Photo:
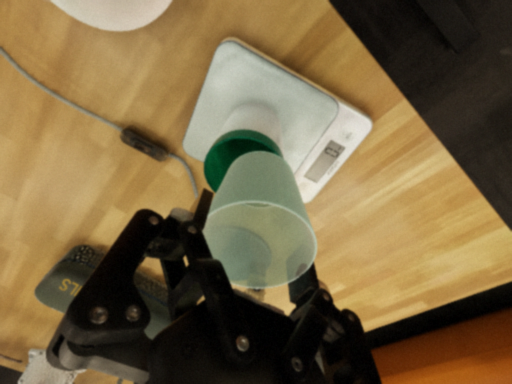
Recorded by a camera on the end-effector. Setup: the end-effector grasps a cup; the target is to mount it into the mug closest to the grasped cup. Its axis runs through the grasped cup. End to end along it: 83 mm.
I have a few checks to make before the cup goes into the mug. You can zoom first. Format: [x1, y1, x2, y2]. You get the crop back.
[140, 100, 320, 280]
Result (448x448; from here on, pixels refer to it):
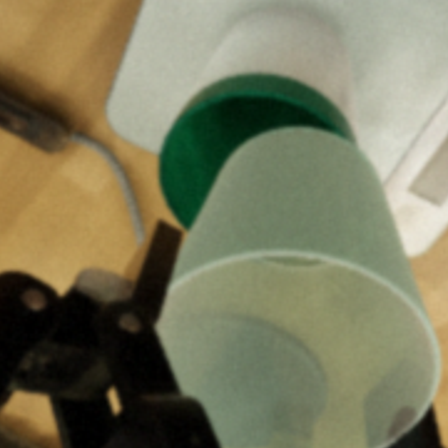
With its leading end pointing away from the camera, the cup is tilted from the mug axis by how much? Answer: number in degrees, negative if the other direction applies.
3
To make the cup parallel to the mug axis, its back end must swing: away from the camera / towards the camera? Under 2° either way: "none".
Away
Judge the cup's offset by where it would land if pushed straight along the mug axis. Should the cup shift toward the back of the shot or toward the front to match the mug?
Toward the back
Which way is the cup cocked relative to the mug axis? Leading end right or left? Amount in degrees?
Left, 1°
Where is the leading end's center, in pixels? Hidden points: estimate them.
(299,201)
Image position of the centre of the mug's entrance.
(258,185)
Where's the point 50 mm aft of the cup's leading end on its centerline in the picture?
(292,291)
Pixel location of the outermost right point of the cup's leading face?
(380,214)
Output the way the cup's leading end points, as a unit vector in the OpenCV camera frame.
[0.06, -0.56, 0.83]
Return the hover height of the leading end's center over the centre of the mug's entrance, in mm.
9.3 mm
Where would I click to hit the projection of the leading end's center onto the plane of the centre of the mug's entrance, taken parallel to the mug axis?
(301,186)
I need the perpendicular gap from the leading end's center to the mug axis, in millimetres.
15.7 mm
